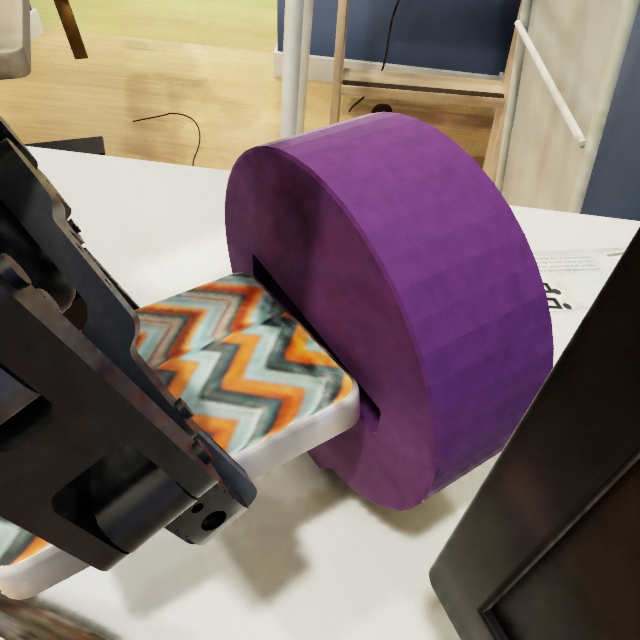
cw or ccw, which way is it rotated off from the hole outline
ccw
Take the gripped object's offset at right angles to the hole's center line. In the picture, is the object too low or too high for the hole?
It's too high in the picture.
